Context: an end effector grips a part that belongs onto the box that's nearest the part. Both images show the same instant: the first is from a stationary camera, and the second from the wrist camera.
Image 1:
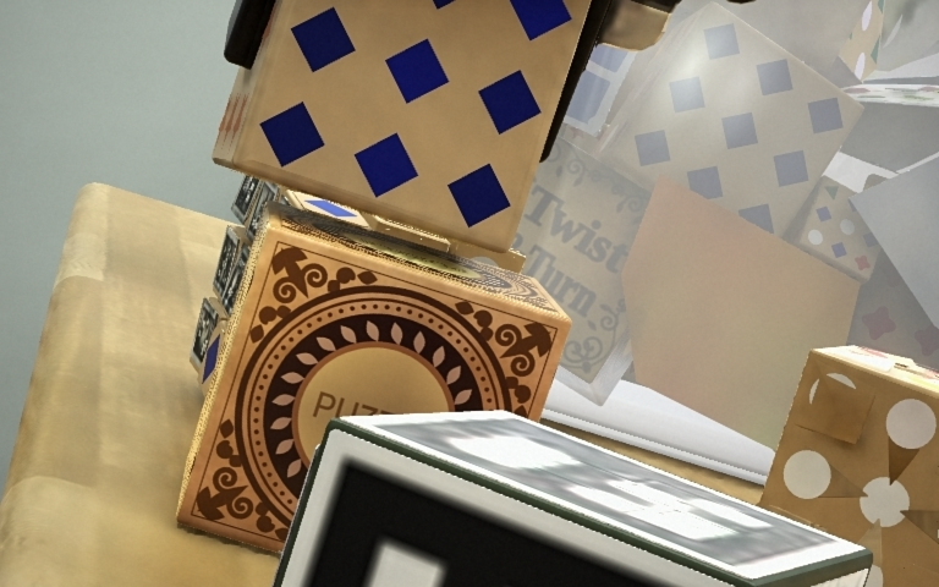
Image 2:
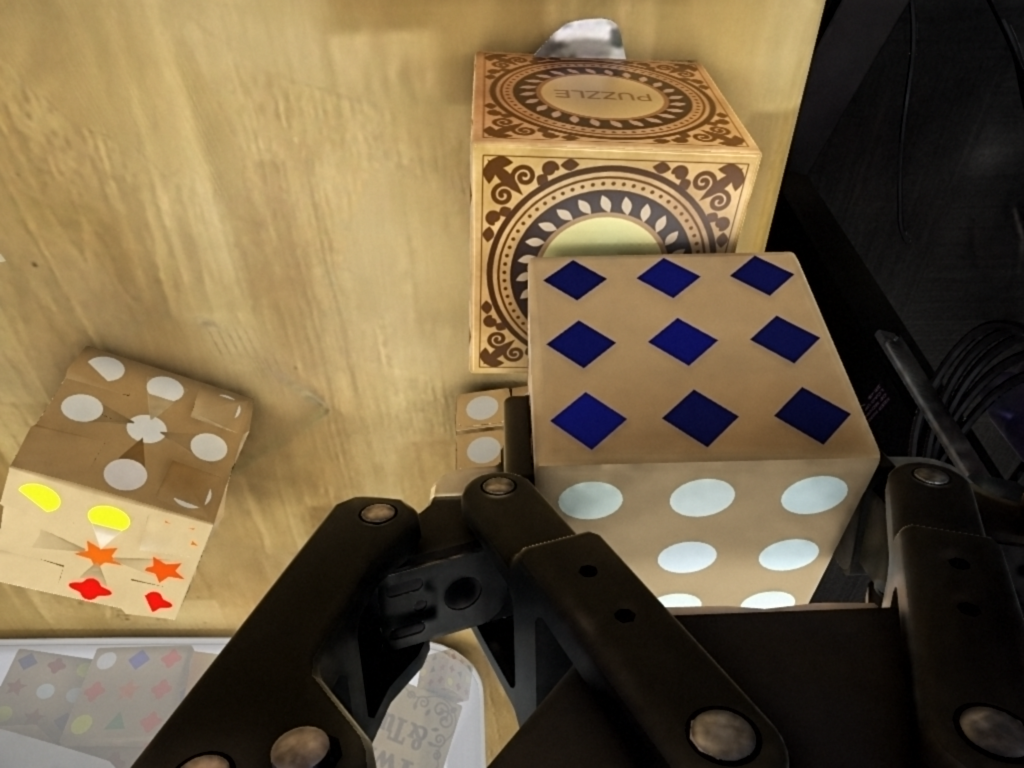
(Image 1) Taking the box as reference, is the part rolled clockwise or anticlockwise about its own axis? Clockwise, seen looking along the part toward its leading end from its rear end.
anticlockwise

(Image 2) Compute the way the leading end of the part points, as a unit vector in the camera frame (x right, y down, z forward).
[-0.01, -0.72, 0.69]

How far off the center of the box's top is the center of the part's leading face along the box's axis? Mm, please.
3.4 mm

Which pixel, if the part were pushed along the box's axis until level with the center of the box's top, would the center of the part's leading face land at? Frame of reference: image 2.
[645, 338]

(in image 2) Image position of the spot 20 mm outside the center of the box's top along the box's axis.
[612, 329]

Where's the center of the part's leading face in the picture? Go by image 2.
[647, 347]

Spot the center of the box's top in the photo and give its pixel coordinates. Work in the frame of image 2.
[601, 274]

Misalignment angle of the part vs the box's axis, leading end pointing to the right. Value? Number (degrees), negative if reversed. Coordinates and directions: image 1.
-0.3

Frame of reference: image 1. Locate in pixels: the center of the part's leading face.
[352, 208]

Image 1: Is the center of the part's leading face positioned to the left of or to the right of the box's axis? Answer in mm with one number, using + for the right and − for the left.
-13.7

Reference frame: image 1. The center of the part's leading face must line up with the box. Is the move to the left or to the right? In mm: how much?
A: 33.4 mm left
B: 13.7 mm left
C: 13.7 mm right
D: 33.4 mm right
C

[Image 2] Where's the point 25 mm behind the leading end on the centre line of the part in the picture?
[662, 428]

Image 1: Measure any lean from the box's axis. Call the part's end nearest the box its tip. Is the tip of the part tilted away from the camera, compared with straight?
No

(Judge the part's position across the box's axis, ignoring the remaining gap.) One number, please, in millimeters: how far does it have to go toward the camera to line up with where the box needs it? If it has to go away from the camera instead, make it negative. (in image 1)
+16.4 mm

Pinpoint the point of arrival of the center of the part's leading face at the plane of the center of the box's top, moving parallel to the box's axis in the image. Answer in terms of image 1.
[347, 225]

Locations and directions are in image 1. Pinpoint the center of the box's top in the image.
[412, 253]

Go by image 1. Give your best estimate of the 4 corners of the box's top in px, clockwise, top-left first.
[264, 194], [538, 278], [576, 319], [267, 224]

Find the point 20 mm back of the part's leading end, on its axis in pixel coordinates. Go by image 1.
[383, 112]

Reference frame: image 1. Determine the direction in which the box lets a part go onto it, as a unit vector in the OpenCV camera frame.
[-0.30, 0.95, 0.10]

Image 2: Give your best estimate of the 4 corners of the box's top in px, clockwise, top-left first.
[469, 141], [765, 149], [705, 378], [468, 376]

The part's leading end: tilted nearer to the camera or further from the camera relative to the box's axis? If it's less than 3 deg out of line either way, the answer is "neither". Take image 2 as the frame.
nearer

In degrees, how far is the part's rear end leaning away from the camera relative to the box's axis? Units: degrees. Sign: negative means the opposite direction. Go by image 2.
4.6
